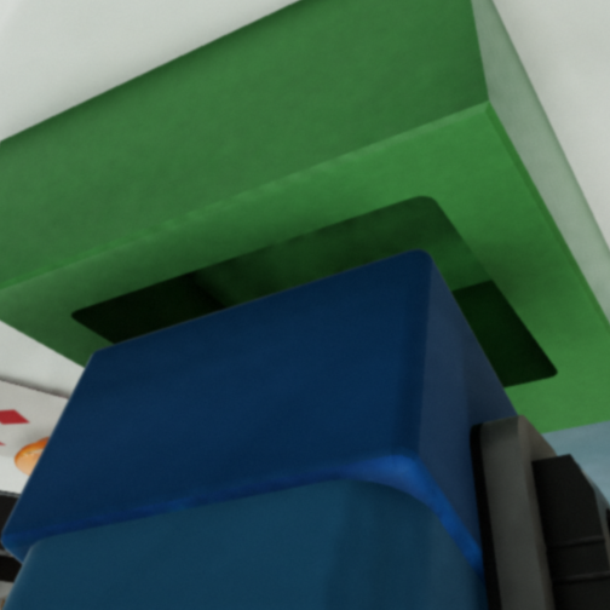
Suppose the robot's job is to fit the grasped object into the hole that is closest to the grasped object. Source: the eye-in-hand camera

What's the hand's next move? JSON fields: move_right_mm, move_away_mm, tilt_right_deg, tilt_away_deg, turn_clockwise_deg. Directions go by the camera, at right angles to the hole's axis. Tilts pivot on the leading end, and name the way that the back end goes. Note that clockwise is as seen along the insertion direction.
{"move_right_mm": -0.2, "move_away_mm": -1.9, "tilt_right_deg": 9, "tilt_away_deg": 18, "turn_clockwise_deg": 1}
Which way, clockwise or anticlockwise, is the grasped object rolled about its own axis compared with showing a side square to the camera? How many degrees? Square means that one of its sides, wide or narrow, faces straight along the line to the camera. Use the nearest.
Anticlockwise, 34 degrees
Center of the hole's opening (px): (329, 346)
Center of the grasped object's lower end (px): (332, 426)
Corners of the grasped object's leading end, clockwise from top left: (90, 347), (426, 239), (569, 502), (269, 551)
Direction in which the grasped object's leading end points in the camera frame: [0.17, -0.62, 0.77]
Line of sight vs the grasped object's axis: 50 degrees
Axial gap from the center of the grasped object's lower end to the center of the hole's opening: 14.7 mm
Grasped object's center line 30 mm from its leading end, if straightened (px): (338, 607)
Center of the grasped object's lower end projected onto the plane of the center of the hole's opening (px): (330, 351)
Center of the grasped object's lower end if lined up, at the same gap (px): (331, 421)
